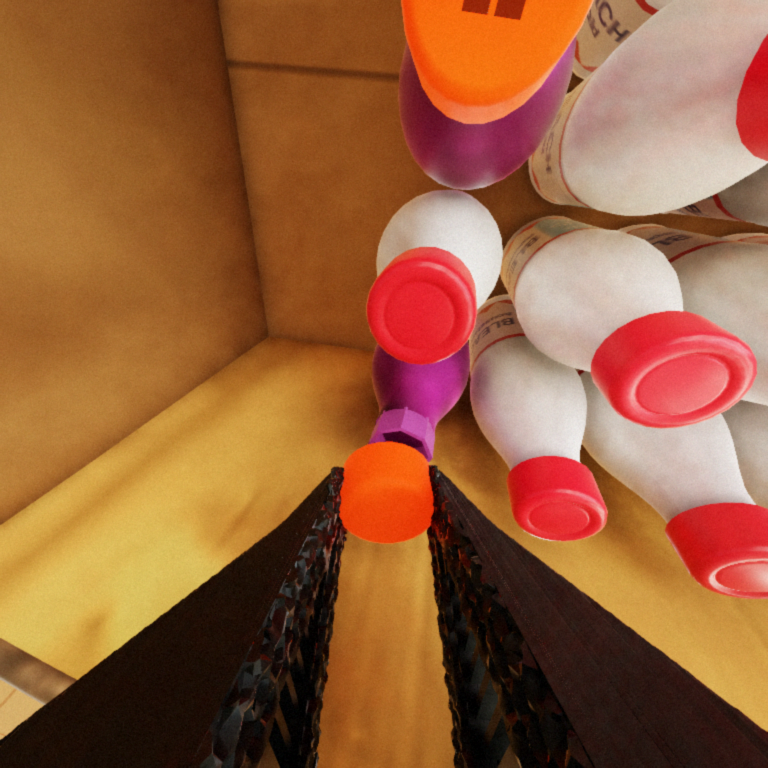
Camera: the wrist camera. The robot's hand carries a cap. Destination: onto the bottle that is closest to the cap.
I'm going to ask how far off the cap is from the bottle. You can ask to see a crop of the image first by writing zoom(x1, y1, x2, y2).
zoom(310, 390, 460, 540)
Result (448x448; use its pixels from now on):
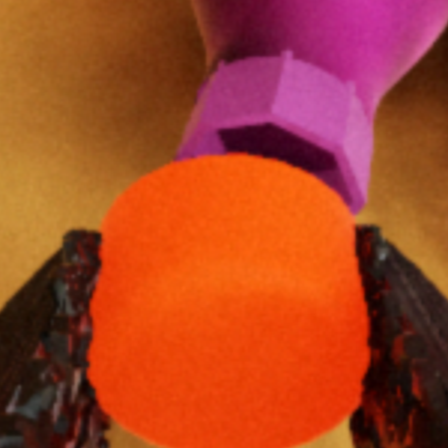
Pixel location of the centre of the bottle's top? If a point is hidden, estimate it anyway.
(266, 185)
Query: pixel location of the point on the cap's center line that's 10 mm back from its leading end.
(229, 330)
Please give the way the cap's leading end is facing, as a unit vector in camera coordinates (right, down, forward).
[0.00, -0.49, 0.87]
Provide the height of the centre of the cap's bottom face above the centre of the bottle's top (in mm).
13
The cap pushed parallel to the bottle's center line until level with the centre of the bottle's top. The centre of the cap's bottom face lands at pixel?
(250, 174)
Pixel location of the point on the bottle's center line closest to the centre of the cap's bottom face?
(246, 269)
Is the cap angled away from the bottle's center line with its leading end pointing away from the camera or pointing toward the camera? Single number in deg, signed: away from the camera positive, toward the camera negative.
7
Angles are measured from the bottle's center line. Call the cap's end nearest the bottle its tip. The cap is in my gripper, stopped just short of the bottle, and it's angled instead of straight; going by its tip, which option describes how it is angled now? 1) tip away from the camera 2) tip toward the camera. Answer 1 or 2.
1
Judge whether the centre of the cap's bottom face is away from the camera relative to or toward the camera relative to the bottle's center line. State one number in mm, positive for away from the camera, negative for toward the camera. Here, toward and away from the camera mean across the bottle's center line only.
-1
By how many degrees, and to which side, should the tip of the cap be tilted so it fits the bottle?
12° to the right
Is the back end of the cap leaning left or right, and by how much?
Right, 12°
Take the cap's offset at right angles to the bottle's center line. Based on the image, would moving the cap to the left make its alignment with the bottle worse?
Yes
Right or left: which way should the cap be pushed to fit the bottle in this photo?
It should be pushed to the right.
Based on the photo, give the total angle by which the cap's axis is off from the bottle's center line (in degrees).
13
